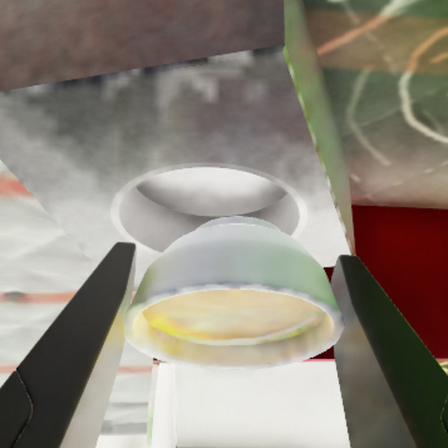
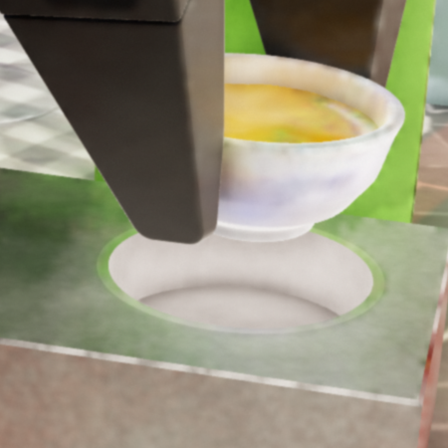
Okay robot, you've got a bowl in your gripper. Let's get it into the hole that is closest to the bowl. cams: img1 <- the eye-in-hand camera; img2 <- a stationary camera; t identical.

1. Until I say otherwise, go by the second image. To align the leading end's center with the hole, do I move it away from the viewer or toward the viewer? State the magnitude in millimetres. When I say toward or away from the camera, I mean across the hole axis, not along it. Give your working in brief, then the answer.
The second image: leading end at (250, 217), hole at (241, 269)
The first image: leading end at (238, 238), hole at (210, 218)
Let g be the gap along the axis, d the offset away from the second image's camera, and s the offset to the right in the second image
s ≈ 0.8 mm
In the second image it looks 7.8 mm out along the axis: 0.91 g + 0.4 d = 7.8
In the first image it looks 6.1 mm across the axis (right is positive): 0.88 d + 0.47 s = 6.1
Solving: g = 5.7 mm, d = 6.5 mm
Answer: toward, 6.5 mm
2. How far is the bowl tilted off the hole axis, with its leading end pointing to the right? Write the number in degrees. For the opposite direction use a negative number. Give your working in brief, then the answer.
Leading end at (250, 217)
10 mm back along its center line: (256, 154)
If it were straight, that would be at (255, 153)
The difference has a component of 1.0 px to the right
At about 6.84 px/mm, that's 1.0 / 6.84 = 0.1 mm
Its rear end leans asin(0.1 / 10) = 1° that way, so its leading end points to the left
Answer: -1
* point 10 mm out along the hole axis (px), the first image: (206, 262)
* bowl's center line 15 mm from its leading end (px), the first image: (235, 311)
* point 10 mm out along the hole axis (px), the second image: (246, 205)
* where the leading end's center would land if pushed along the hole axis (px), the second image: (247, 252)
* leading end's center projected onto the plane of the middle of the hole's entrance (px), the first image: (239, 213)
